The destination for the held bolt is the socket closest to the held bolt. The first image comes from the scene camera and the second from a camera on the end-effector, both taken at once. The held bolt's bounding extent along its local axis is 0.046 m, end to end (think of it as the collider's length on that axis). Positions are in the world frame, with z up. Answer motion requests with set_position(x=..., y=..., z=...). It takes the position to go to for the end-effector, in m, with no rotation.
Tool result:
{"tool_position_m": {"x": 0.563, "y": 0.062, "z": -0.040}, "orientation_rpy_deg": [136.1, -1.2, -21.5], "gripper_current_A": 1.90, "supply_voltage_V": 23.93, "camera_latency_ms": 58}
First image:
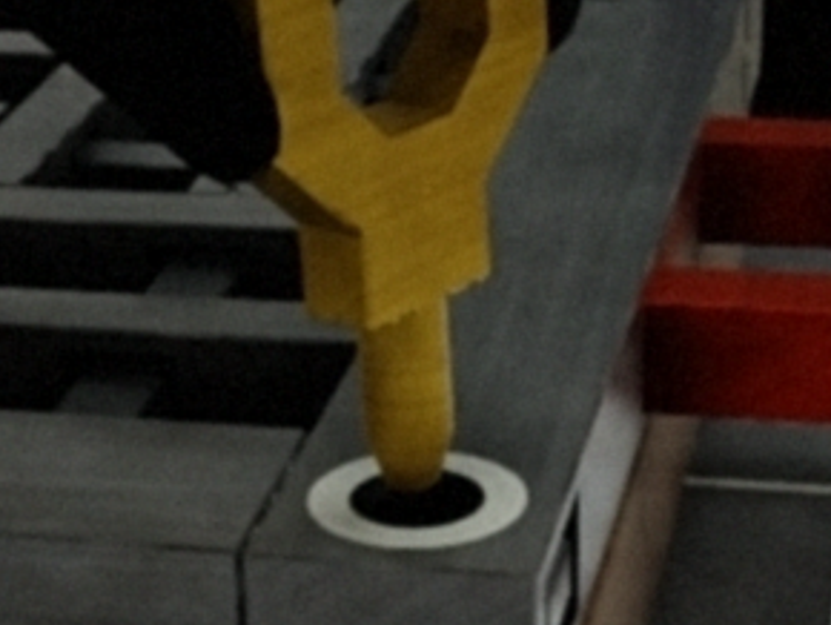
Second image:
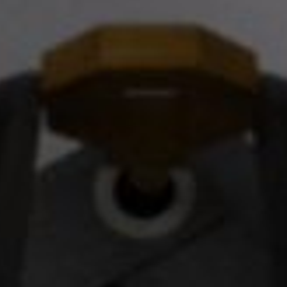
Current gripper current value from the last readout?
1.90 A
